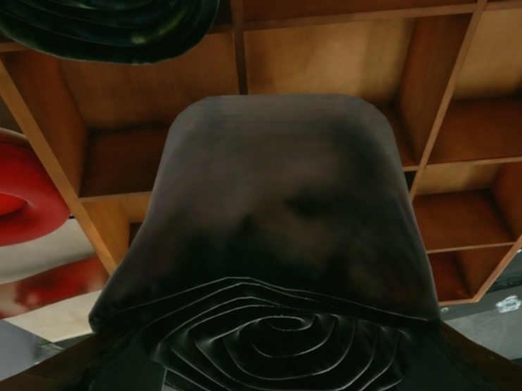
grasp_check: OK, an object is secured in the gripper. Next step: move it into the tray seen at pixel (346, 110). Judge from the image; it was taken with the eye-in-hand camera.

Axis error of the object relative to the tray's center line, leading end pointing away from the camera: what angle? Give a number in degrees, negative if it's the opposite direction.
7
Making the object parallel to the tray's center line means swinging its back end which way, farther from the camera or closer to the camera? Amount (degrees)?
7° farther
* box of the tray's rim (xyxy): [243, 10, 474, 182]
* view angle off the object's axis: 45°
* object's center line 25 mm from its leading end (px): (277, 236)
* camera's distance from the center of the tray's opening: 20.0 cm
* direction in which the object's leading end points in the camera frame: [0.03, -0.74, 0.67]
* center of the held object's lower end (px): (278, 183)
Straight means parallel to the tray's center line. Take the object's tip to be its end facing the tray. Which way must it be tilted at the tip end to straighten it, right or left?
left
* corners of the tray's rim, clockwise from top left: (243, 31), (474, 10), (419, 166), (254, 182)
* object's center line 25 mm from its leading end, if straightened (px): (287, 239)
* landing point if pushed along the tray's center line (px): (268, 123)
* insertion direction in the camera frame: [-0.09, -0.79, 0.60]
